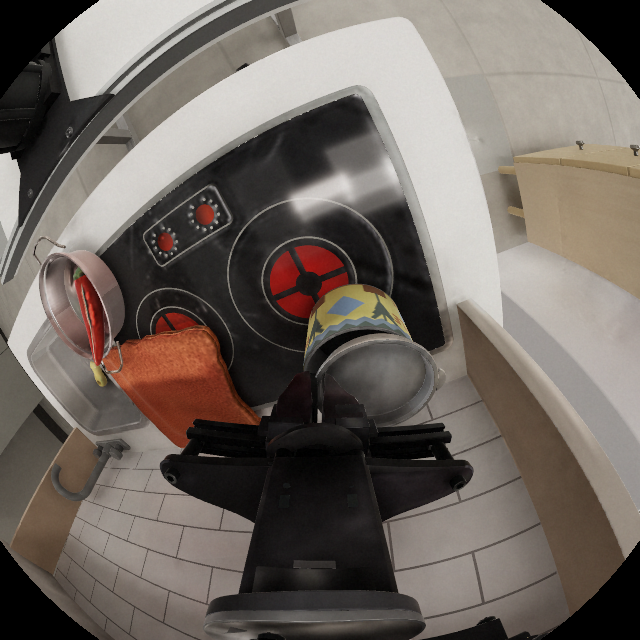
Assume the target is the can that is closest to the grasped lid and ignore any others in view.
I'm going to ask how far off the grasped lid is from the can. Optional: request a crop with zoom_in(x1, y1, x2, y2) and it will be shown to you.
zoom_in(240, 250, 500, 510)
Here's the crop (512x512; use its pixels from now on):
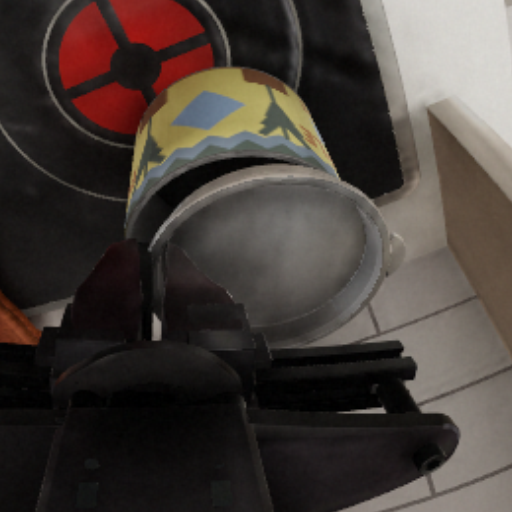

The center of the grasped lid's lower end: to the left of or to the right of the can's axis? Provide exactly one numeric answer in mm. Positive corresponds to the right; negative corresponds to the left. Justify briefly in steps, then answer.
Leading end at [265, 254], can at [241, 250]
Gap along the axis ≈ 0.6 mm
Pushed straight in, it lands at [264, 253]
Its miss has a component of 22.9 px to the right
Scale that way ≈ 3.73 px/mm
Offset = 22.9 / 3.73 = 6.1 mm
Answer: 6.1

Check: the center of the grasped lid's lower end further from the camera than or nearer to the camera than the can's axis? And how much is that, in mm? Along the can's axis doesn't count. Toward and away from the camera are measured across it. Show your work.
Leading end at [265, 254], can at [241, 250]
Gap along the axis ≈ 0.6 mm
Pushed straight in, it lands at [264, 253]
Its miss has a component of 6.2 px further from the camera
Scale that way ≈ 2.72 px/mm
Offset = 6.2 / 2.72 = 2.3 mm
Answer: further, 2.3 mm
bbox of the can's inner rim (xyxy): [130, 157, 348, 322]
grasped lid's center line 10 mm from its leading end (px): [270, 280]
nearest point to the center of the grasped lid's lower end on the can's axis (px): [241, 252]
